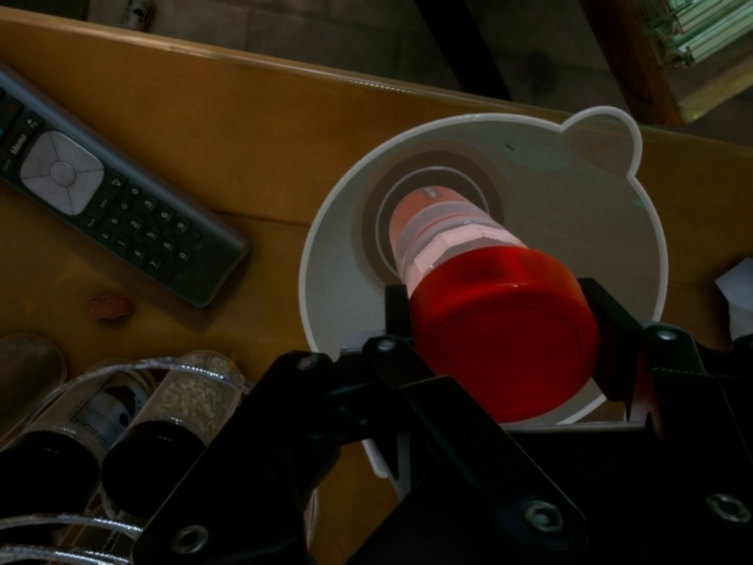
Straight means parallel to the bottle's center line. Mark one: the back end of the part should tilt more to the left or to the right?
right
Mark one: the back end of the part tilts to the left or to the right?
left
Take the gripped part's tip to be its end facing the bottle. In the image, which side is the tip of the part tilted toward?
Right
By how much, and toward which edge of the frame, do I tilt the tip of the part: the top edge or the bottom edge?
18° toward the bottom edge
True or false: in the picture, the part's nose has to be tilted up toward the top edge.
False
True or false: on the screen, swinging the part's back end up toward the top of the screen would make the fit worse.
False
